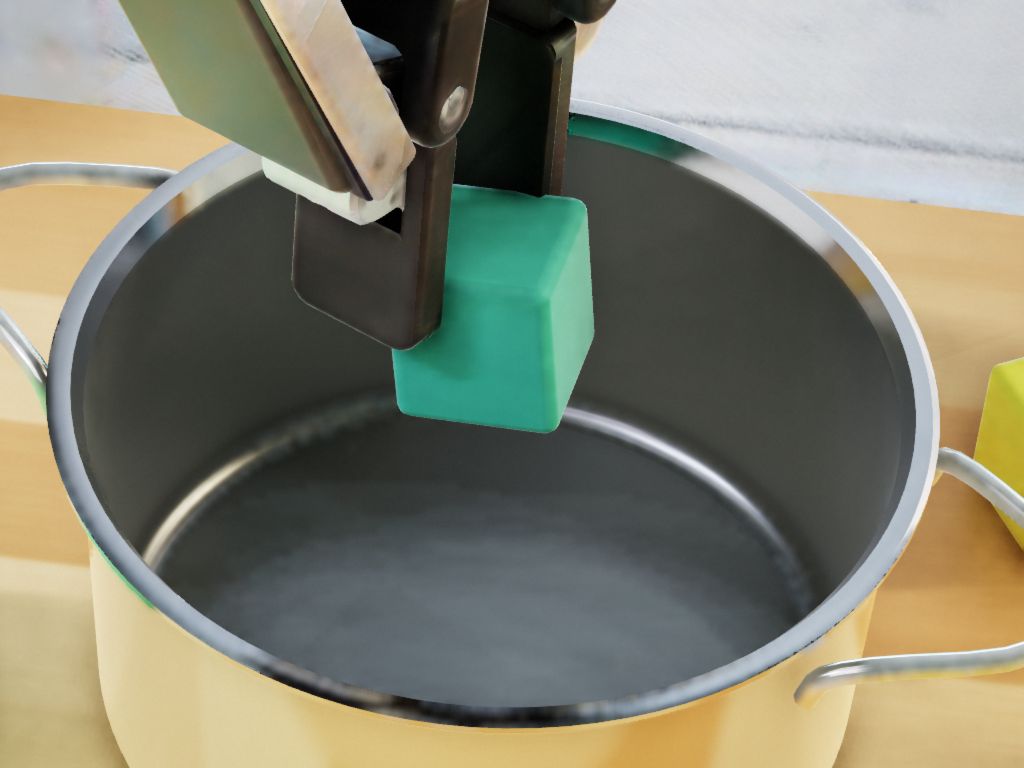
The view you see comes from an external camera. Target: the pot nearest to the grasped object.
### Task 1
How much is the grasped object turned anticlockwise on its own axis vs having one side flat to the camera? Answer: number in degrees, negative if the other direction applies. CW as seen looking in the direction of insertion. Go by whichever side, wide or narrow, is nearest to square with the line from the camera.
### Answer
-18

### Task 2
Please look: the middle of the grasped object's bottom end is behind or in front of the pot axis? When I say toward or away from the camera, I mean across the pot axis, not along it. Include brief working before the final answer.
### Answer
Leading end at [497, 377], pot at [495, 381]
Gap along the axis ≈ 1.9 mm
Pushed straight in, it lands at [496, 386]
Its miss has a component of 5.2 px toward the viewer
Scale that way ≈ 4.89 px/mm
Offset = 5.2 / 4.89 = 1.1 mm
Answer: in front

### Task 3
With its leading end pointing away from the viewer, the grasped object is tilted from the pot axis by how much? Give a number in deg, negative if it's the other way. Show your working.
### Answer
Leading end at [497, 377]
20 mm back along its center line: [488, 268]
If it were straight, that would be at [504, 277]
The difference has a component of 8.5 px away from the viewer
At about 4.88 px/mm, that's 8.5 / 4.88 = 1.7 mm
Its back end leans asin(1.7 / 20) = 5° that way, so its leading end points toward the viewer
Answer: -5

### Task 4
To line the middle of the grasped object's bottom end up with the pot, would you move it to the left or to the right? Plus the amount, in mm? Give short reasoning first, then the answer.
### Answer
Leading end at [497, 377], pot at [495, 381]
Gap along the axis ≈ 1.9 mm
Pushed straight in, it lands at [496, 386]
Its miss has a component of 2.3 px to the right
Scale that way ≈ 6.89 px/mm
Offset = 2.3 / 6.89 = 0.3 mm
Answer: left, 0.3 mm

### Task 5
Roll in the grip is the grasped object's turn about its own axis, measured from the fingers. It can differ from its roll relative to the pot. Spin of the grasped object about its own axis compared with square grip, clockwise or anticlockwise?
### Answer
anticlockwise

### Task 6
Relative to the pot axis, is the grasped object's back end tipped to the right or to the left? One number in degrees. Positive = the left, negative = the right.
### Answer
7

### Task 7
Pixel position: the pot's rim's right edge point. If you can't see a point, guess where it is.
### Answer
[915, 410]

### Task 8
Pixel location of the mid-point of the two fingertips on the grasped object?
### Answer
[435, 272]

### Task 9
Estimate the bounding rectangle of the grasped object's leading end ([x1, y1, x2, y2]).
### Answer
[395, 316, 597, 440]

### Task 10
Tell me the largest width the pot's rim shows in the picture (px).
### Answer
841 px

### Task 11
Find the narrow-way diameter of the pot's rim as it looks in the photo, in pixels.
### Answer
596 px

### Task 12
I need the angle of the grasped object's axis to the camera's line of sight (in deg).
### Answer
50 deg

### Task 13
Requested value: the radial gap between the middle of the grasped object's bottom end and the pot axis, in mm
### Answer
1.1 mm
